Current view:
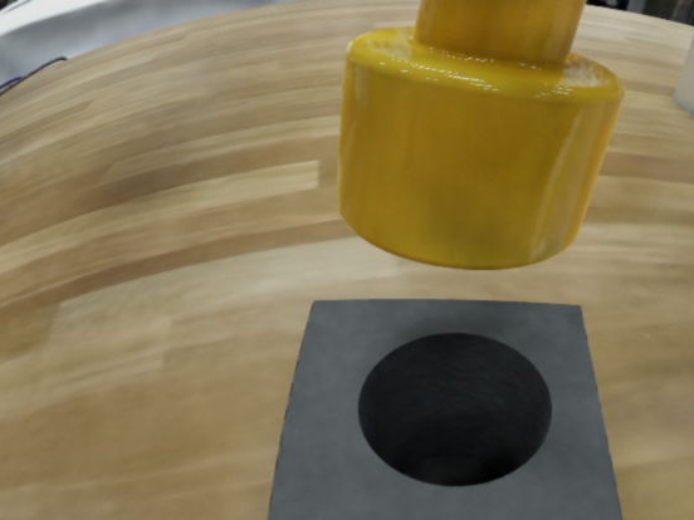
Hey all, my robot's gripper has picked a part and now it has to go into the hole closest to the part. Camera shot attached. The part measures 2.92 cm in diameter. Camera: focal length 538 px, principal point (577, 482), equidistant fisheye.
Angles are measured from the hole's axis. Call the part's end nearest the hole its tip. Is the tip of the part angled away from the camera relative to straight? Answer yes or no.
no
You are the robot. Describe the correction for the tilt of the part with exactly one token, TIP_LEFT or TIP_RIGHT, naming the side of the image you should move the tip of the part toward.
TIP_RIGHT
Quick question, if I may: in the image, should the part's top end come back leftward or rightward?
It should come back 4° leftward.
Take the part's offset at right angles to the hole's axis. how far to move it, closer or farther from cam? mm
closer, 5.5 mm
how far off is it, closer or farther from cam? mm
farther, 5.5 mm
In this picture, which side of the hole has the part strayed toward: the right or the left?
It has strayed toward the left.
